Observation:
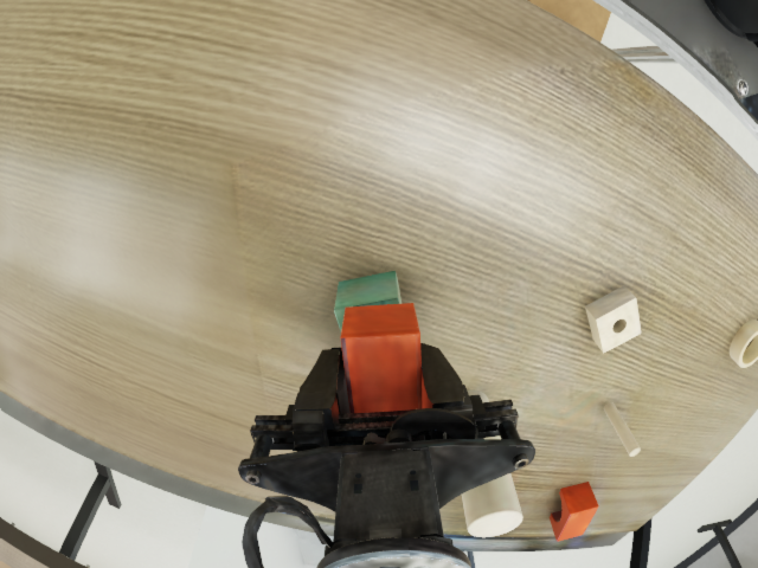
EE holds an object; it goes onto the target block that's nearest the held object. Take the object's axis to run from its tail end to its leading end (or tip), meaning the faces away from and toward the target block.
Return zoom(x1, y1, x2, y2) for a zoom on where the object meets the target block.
zoom(270, 240, 460, 430)
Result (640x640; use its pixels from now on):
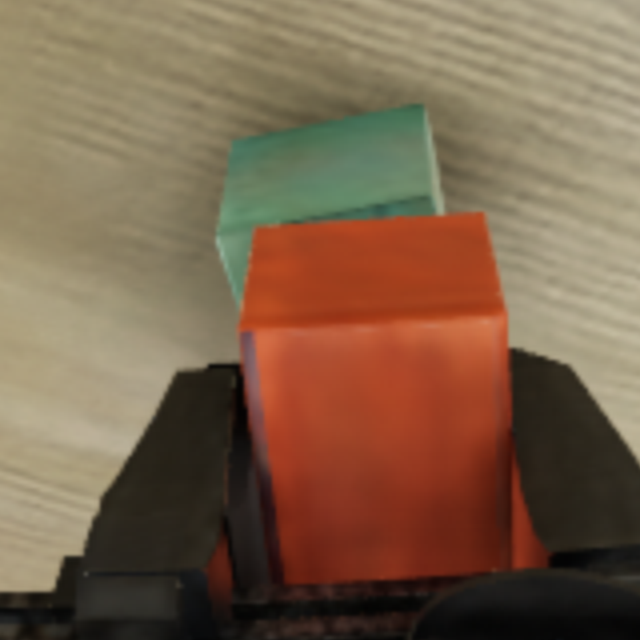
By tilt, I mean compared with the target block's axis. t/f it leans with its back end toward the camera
true
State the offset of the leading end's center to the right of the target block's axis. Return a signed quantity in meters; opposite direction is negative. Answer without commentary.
0.0018
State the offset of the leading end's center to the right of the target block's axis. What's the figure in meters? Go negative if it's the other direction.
0.0018
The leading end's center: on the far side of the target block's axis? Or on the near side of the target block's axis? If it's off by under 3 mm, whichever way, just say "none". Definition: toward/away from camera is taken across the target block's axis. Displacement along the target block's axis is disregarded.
none
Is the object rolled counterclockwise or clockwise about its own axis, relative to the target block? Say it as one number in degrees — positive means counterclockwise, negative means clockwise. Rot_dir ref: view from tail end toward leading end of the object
-9
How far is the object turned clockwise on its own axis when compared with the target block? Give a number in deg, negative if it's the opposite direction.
9
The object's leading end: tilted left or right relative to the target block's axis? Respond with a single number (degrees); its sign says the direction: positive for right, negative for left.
0
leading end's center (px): [384, 413]
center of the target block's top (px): [371, 388]
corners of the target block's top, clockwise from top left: [211, 236], [435, 192], [508, 516], [317, 548]
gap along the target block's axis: 0.0062 m
